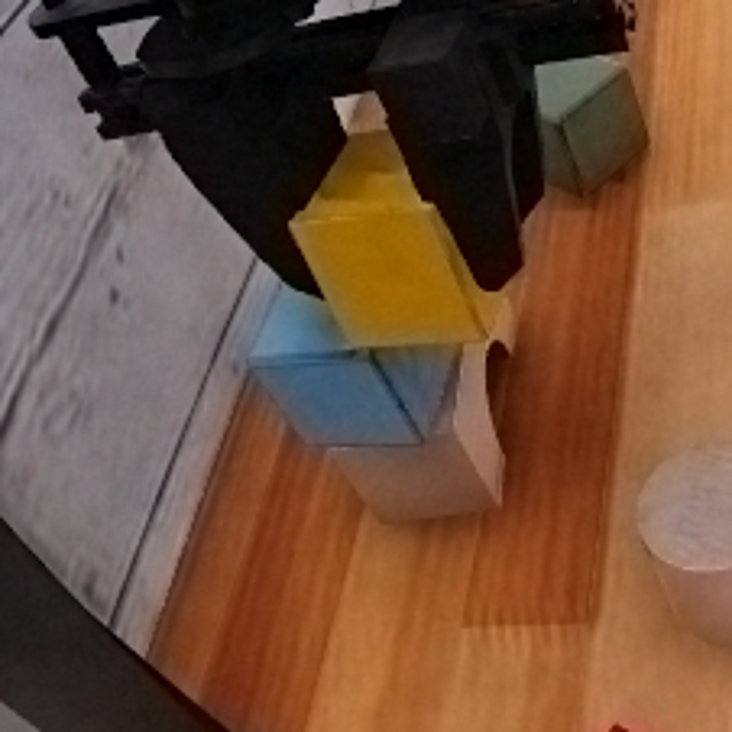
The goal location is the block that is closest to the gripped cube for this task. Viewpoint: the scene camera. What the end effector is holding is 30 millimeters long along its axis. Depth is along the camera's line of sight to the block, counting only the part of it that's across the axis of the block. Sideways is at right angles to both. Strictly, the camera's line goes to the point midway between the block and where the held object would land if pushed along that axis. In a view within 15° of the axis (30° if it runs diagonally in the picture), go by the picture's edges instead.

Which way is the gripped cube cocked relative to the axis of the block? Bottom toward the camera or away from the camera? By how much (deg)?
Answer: Toward, 4 degrees
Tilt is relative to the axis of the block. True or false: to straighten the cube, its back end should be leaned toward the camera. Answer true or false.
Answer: true
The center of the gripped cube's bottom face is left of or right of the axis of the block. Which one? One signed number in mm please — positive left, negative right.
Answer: -11.0
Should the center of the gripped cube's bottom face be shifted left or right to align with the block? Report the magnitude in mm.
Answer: Left, 11.0 mm
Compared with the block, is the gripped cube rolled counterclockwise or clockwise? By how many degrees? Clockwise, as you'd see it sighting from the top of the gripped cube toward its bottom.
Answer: 0 degrees
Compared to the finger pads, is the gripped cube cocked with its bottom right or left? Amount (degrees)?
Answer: 0 degrees
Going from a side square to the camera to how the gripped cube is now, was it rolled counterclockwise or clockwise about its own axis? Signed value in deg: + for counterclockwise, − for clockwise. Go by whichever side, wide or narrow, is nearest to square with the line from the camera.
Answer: -32
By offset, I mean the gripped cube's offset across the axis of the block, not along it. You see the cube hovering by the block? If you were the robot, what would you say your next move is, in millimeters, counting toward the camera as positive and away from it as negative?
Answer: -32.3 mm
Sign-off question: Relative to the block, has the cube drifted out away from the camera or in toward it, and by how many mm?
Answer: In toward the camera, 32.3 mm
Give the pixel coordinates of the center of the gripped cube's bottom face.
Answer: (440, 296)
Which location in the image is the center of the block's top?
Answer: (351, 249)
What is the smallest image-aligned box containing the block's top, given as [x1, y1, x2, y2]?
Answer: [242, 149, 451, 361]
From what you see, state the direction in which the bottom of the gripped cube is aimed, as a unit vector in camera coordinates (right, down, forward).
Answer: [0.28, 0.77, 0.58]
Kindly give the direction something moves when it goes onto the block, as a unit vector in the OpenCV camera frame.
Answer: [0.30, 0.70, 0.64]
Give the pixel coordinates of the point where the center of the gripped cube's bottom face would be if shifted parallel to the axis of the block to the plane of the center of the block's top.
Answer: (446, 309)
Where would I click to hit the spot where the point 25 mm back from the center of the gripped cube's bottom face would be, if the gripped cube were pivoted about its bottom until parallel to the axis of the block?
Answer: (389, 196)
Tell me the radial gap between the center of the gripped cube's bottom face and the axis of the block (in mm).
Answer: 34.1 mm
